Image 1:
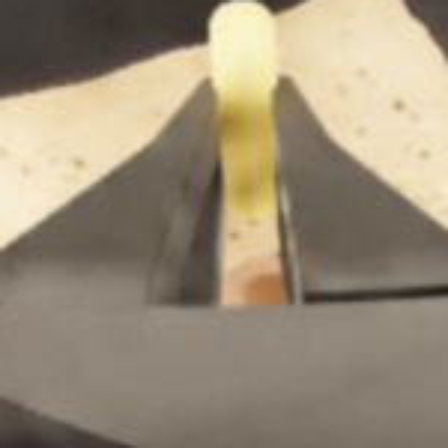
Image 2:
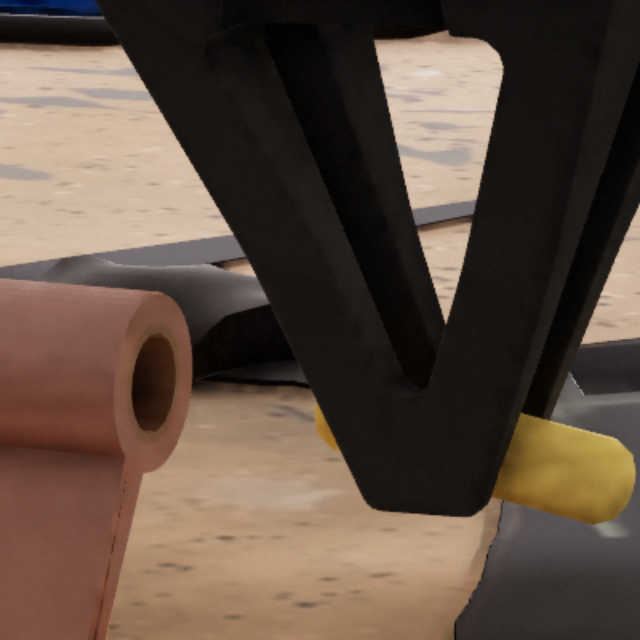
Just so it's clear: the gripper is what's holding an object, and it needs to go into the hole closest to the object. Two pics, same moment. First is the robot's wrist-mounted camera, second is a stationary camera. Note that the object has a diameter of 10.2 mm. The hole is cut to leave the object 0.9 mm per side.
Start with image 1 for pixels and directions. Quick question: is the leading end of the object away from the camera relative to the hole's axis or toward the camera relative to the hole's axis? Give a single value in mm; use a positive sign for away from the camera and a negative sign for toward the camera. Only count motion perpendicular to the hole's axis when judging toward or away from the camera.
1.5
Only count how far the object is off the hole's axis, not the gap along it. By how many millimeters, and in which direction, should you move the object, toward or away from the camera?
1.5 mm toward the camera
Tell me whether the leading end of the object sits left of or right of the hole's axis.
Left
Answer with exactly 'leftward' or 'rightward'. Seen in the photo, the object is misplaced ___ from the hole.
leftward
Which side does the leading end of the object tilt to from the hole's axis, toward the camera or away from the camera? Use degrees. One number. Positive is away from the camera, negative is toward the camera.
-9
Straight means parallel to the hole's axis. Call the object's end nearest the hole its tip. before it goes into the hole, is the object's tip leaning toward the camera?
yes
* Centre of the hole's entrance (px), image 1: (272, 297)
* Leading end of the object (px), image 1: (252, 211)
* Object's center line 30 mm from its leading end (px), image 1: (243, 57)
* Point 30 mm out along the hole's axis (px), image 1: (264, 178)
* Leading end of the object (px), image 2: (322, 405)
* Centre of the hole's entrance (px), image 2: (153, 383)
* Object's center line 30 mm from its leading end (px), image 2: (554, 468)
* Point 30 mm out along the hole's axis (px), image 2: (382, 404)
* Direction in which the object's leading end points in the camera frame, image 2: [-0.90, -0.24, 0.38]
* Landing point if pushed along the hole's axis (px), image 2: (162, 390)
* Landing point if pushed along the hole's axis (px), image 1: (258, 292)
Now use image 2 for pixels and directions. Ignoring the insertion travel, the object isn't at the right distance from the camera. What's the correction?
Bring it closer to the camera.
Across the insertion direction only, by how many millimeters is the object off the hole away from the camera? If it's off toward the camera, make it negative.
+2.7 mm
